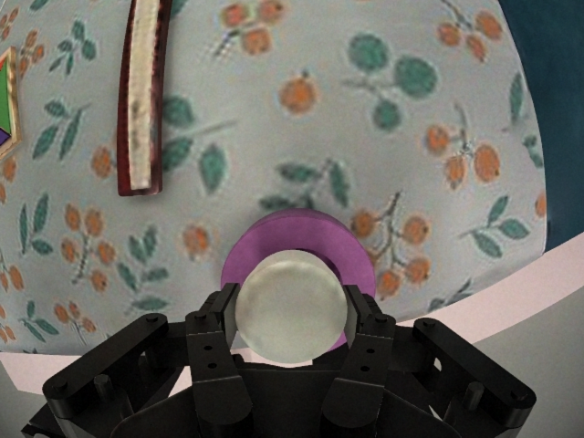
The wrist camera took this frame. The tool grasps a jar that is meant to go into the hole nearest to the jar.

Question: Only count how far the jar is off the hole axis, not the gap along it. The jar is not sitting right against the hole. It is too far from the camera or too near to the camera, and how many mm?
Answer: Too near to the camera, by 8.5 mm.
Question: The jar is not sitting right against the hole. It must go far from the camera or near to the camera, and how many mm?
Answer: Far from the camera, by 8.5 mm.
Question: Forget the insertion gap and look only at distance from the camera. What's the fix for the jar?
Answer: Move it away from the camera.
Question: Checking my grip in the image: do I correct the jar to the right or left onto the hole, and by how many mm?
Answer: Right, 4.1 mm
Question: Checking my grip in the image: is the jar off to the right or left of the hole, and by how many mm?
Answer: Left, 4.1 mm
